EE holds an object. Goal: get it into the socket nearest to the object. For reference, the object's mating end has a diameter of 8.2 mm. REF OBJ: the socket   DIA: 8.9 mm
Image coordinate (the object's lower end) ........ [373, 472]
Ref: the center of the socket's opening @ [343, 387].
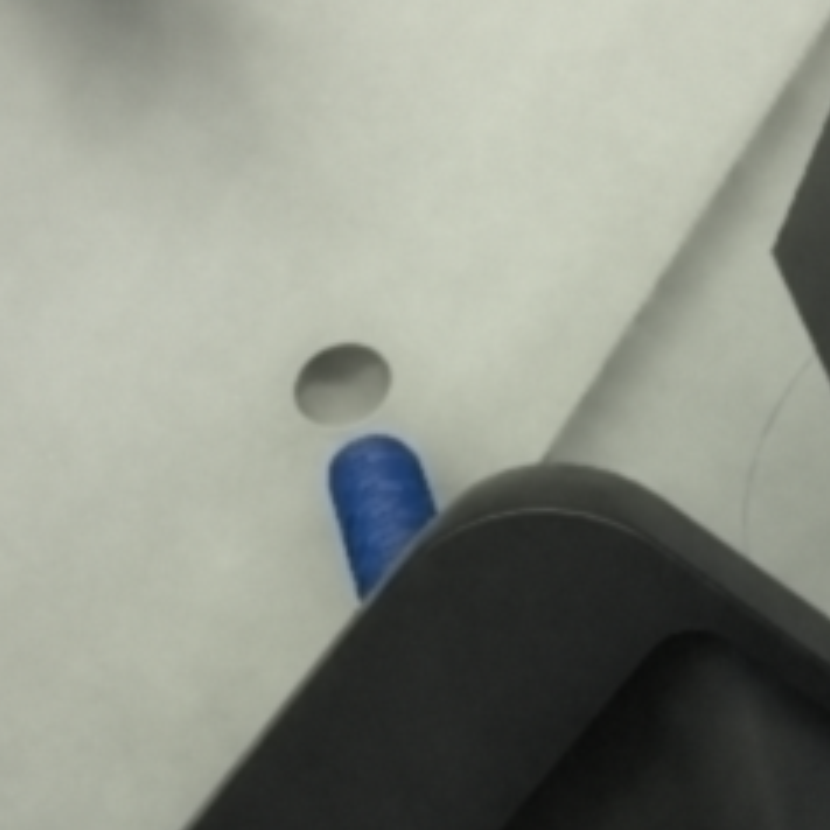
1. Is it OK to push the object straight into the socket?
Yes. It's lined up and straight, so slide it straight in.
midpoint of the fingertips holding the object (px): [475, 654]
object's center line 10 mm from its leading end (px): [398, 547]
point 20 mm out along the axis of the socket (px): [394, 529]
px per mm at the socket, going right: 10.8
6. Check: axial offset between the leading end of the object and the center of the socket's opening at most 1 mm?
no
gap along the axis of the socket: 12 mm
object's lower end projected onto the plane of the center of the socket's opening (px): [344, 391]
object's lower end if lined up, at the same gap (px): [372, 468]
